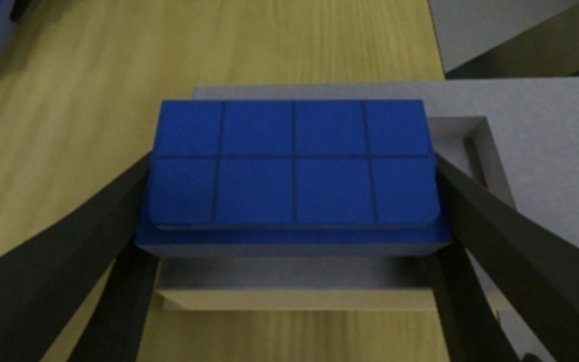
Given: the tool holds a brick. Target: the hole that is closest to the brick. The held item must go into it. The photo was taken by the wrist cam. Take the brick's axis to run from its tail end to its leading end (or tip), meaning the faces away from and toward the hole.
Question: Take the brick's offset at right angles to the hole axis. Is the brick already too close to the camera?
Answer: Yes
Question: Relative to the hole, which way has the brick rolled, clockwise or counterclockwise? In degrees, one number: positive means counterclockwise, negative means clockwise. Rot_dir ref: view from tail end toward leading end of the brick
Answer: +0.7
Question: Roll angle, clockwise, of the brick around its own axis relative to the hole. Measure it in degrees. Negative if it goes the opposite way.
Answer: -0.7
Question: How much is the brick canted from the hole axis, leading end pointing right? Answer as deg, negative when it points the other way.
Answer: -4.4
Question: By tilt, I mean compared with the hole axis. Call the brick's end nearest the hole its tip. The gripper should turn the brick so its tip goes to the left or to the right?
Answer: So the tip goes to the right.
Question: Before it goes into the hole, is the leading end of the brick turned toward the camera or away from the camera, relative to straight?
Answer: away
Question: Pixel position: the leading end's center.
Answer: (292, 187)
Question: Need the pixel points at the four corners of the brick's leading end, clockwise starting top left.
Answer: (178, 129), (405, 129), (426, 255), (157, 257)
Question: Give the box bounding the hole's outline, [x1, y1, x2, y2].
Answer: [253, 115, 529, 249]
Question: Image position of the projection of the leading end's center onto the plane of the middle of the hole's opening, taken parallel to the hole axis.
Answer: (293, 197)
